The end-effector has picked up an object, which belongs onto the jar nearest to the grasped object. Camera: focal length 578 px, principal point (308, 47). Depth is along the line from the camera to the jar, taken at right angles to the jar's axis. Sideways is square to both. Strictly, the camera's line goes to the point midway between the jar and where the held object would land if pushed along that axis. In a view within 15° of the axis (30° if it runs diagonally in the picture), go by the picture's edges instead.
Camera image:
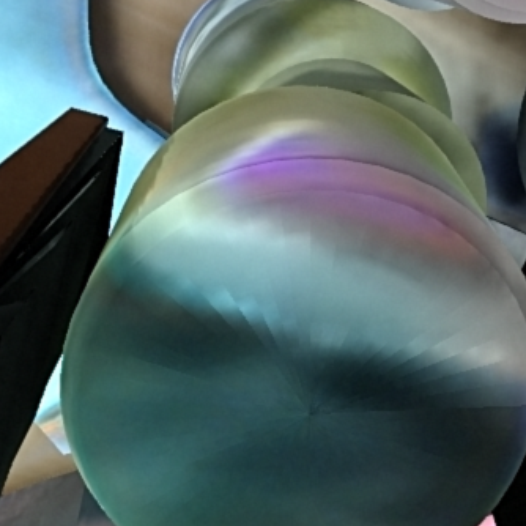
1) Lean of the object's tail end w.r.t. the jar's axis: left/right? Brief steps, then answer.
Leading end at (298, 267)
20 mm back along its center line: (305, 390)
If it were straight, that would be at (335, 385)
The difference has a component of 29.5 px left
At about 10.7 px/mm, that's 29.5 / 10.7 = 2.8 mm
Its tail end leans asin(2.8 / 20) = 8° that way, so its leading end points right
Answer: Left
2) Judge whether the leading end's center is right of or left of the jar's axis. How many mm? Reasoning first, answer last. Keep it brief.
Leading end at (298, 267), jar at (365, 216)
Gap along the axis ≈ 7.3 mm
Pushed straight on, it lands at (289, 238)
Its miss has a component of 78.6 px left
Scale that way ≈ 7.06 px/mm
Offset = 78.6 / 7.06 = 11.1 mm
Answer: Left, 11.1 mm
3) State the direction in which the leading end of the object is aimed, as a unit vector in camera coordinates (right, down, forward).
[-0.05, -0.21, 0.98]
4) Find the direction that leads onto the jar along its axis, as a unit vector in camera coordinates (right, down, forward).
[-0.19, -0.19, 0.96]
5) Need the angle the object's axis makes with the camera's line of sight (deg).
33°
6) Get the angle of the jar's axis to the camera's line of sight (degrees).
32°
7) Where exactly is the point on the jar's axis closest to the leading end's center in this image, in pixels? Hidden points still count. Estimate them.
(381, 243)
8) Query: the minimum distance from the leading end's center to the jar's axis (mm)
11.4 mm
